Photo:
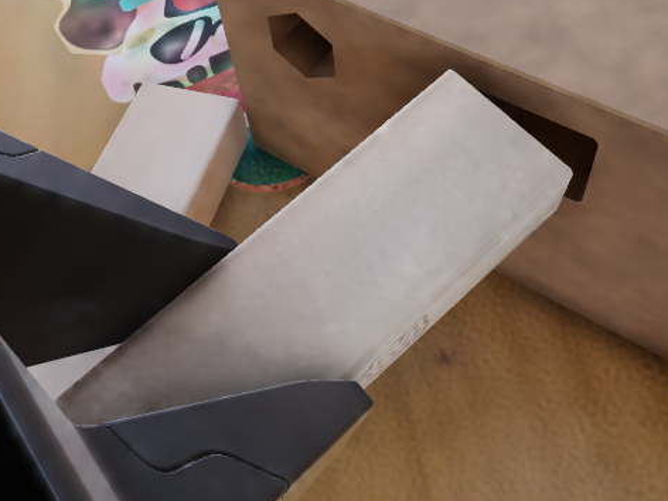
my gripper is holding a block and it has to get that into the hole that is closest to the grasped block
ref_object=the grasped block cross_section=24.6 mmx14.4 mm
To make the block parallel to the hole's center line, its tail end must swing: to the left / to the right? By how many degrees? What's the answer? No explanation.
Right, 12°
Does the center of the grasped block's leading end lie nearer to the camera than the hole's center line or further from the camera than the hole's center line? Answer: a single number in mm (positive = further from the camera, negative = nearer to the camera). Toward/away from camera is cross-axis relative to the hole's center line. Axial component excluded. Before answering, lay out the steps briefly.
Leading end at (504, 139), hole at (511, 139)
Gap along the axis ≈ 4.4 mm
Pushed straight in, it lands at (517, 120)
Its miss has a component of 19.4 px nearer to the camera
Scale that way ≈ 3.79 px/mm
Offset = 19.4 / 3.79 = 5.1 mm
So: -5.1
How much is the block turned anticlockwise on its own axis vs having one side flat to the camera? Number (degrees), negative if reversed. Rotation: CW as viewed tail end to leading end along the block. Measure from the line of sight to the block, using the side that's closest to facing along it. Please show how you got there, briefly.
Across its leading end, its midline runs from (446, 90) to (565, 192)
Square to the camera, that would run from (450, 81) to (559, 199)
So it's rolled about 16° anticlockwise
So: +16
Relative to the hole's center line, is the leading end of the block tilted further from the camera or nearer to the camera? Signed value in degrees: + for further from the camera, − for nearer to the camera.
-10
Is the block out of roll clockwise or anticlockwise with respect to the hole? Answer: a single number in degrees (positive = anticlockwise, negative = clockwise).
-8
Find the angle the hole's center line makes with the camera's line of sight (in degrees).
54°
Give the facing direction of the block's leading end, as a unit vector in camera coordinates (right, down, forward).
[0.75, -0.63, 0.23]
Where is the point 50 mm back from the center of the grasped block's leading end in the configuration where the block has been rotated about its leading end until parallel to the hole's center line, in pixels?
(318, 404)
